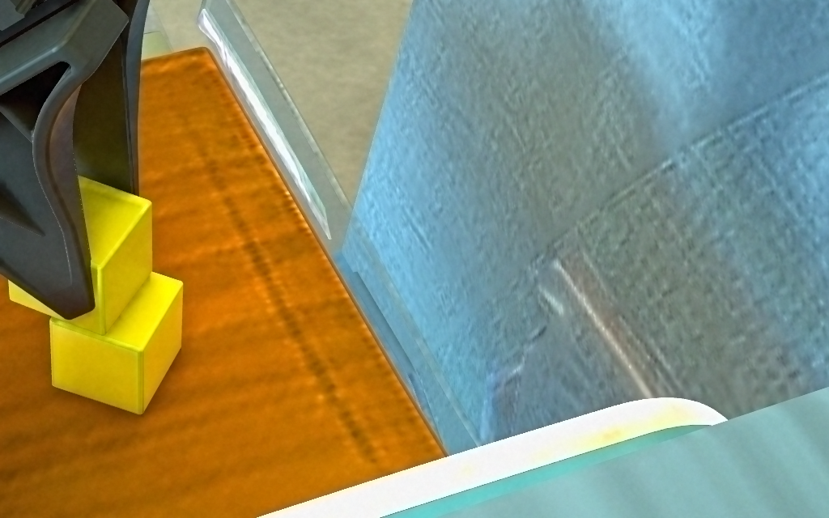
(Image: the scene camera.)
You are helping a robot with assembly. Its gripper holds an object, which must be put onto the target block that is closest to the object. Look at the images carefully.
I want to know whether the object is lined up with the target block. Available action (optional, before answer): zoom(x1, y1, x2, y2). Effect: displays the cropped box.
zoom(0, 150, 300, 450)
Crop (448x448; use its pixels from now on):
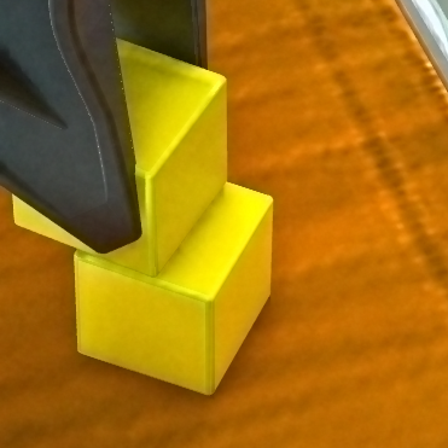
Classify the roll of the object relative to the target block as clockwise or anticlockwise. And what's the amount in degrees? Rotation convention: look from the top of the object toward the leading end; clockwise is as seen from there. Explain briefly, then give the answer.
Across its leading end, its midline runs from (51, 175) to (194, 230)
Matched to the target block, that would run from (48, 178) to (196, 226)
So it's rolled about 4° clockwise
=> 4° clockwise
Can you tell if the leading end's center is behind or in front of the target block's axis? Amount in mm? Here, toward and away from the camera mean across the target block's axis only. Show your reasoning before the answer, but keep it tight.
Leading end at (122, 202), target block at (174, 224)
Gap along the axis ≈ 1.0 mm
Pushed straight on, it lands at (122, 206)
Its miss has a component of 20.1 px away from the viewer
Scale that way ≈ 3.86 px/mm
Offset = 20.1 / 3.86 = 5.2 mm
=> 5.2 mm behind
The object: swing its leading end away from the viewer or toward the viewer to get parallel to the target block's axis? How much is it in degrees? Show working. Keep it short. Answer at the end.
If it were straight, the object would be seen about 43° from end-on
It's seen about 41° from end-on
Its top leans 43 - 41 = 2° toward the viewer, so its leading end points away from the viewer
=> 2° toward
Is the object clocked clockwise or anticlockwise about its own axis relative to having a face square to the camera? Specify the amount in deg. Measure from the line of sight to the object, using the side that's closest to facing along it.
32° clockwise
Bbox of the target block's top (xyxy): [70, 150, 276, 301]
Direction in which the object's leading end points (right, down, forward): [-0.09, 0.67, 0.74]
